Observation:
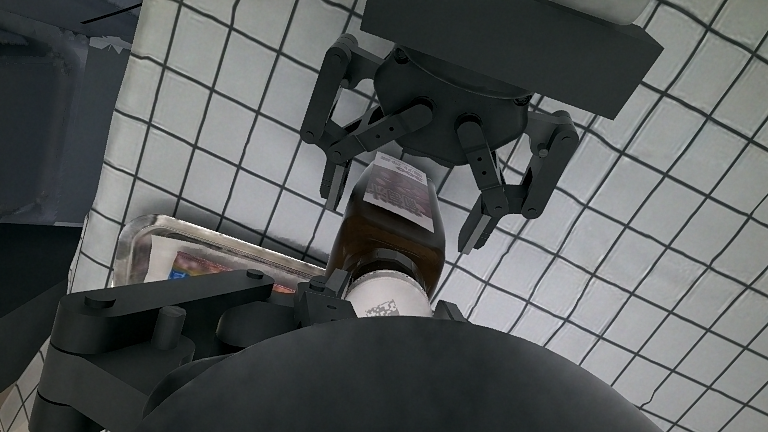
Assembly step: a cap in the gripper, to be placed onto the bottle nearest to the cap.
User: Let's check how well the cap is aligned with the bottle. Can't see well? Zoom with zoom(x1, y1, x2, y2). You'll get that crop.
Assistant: zoom(290, 210, 480, 400)
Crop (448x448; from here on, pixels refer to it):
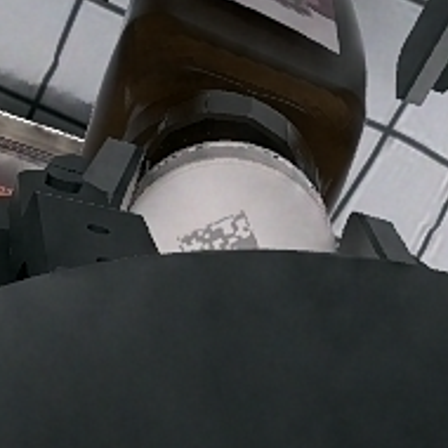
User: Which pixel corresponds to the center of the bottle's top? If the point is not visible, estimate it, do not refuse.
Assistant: (219, 188)
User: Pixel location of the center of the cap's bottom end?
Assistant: (224, 248)
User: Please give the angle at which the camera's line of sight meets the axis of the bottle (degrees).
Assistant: 29
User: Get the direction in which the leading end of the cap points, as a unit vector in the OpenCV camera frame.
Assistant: [-0.01, -0.04, 1.00]
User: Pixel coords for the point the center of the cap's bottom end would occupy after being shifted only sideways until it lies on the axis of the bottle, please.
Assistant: (212, 238)
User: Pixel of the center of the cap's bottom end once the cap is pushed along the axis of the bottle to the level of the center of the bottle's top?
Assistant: (230, 197)
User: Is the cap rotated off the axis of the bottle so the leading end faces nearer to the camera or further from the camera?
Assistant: further
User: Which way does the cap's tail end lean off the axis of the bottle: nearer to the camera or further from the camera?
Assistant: nearer
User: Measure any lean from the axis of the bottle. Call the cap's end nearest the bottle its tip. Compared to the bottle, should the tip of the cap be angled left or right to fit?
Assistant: Right.
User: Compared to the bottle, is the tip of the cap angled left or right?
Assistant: Left.
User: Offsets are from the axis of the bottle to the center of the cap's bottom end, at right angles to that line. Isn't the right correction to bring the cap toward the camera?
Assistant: Yes
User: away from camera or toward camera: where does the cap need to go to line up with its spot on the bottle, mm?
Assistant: toward camera, 1.7 mm
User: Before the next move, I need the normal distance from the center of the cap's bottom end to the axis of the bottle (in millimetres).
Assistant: 2.9
